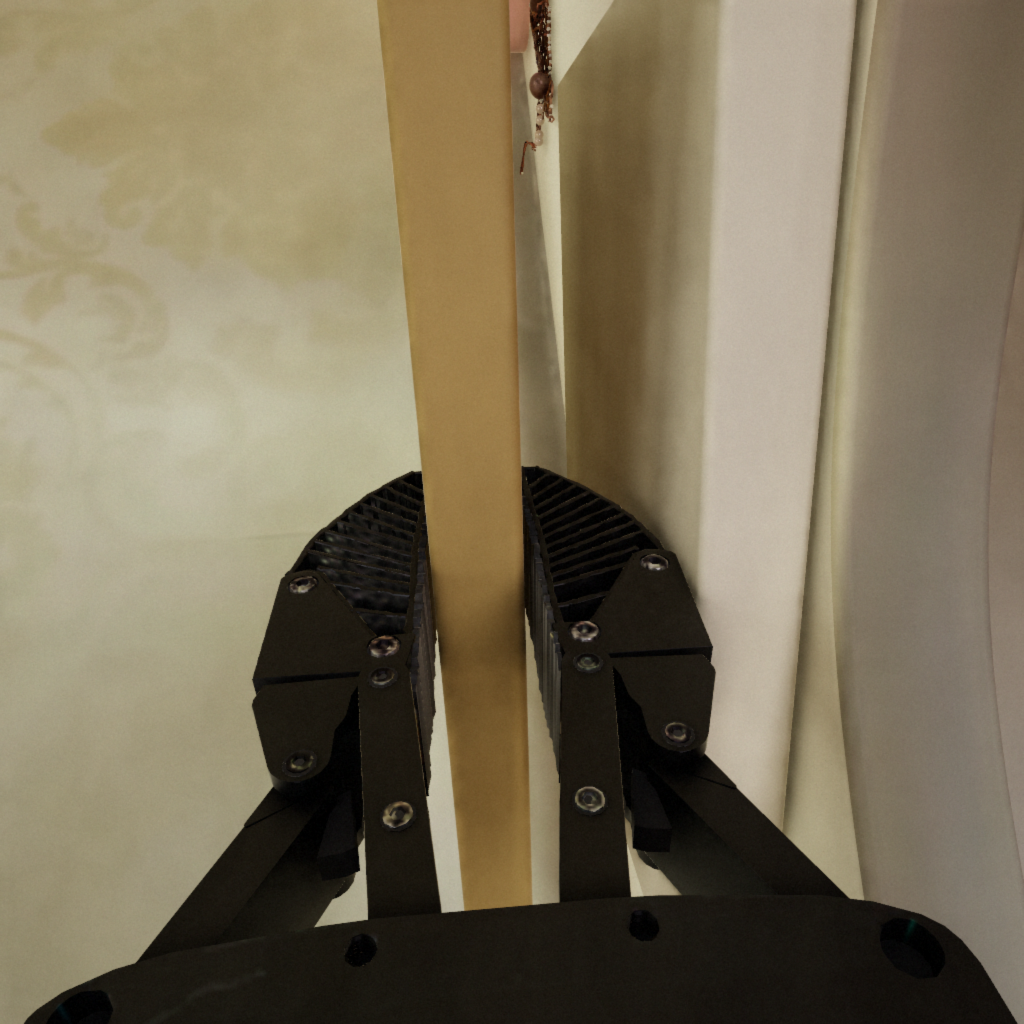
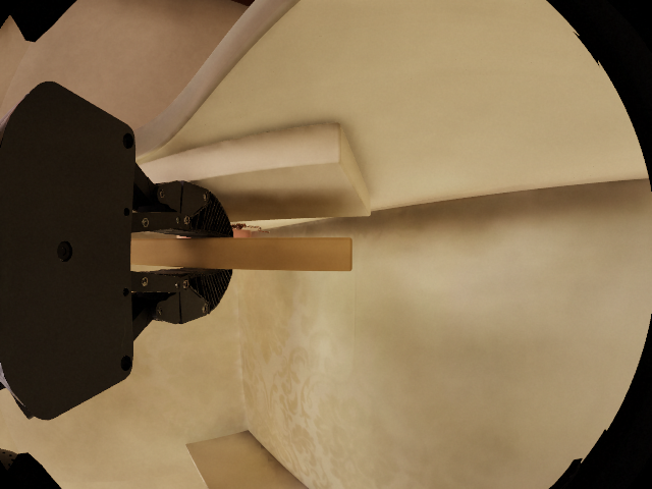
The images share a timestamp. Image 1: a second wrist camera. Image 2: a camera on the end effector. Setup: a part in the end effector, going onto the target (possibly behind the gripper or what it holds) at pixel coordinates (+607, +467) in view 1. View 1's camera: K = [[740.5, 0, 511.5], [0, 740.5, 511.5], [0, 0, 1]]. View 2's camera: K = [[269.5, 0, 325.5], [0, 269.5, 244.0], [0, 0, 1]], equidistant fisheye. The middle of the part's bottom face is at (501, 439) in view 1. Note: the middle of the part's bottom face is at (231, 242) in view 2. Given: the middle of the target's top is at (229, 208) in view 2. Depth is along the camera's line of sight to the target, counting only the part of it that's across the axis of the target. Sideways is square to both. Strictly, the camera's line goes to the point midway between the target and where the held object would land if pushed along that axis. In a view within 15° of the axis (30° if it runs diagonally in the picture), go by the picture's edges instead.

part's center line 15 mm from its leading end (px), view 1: (449, 442)

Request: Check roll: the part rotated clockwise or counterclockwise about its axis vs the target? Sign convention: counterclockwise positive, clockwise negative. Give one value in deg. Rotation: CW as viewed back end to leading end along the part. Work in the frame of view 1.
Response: -9
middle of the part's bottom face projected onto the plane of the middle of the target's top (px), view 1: (596, 432)
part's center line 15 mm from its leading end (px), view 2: (231, 259)
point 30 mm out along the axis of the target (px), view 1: (497, 475)

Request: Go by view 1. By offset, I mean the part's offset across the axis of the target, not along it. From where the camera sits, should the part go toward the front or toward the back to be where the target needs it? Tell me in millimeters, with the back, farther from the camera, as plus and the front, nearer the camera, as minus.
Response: -12.8 mm

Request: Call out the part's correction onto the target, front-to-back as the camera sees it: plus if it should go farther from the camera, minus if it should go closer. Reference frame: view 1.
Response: -12.8 mm

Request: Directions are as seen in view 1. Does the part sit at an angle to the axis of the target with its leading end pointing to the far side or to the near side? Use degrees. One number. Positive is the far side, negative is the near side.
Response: -1

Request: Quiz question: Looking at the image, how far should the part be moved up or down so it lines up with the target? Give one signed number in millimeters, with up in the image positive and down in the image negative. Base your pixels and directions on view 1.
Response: -10.0 mm

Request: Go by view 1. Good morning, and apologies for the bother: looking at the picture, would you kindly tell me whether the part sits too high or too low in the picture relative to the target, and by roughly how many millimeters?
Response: Too high, by 10.0 mm
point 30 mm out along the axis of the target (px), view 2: (228, 244)
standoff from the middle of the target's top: 27.5 mm

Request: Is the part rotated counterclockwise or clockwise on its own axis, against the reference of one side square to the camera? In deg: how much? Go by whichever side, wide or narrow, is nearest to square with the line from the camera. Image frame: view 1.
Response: clockwise, 23°
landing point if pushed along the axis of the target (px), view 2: (232, 211)
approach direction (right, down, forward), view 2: [0.00, -1.00, 0.05]

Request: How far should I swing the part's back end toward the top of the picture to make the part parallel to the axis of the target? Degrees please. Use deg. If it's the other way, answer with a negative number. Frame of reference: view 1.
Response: -1

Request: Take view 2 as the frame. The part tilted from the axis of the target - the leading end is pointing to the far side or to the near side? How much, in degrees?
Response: near side, 1°

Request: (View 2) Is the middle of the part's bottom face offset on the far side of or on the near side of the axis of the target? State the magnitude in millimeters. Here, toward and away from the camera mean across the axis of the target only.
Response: far side, 15.9 mm

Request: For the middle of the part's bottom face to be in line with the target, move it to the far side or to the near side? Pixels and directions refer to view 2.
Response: near side
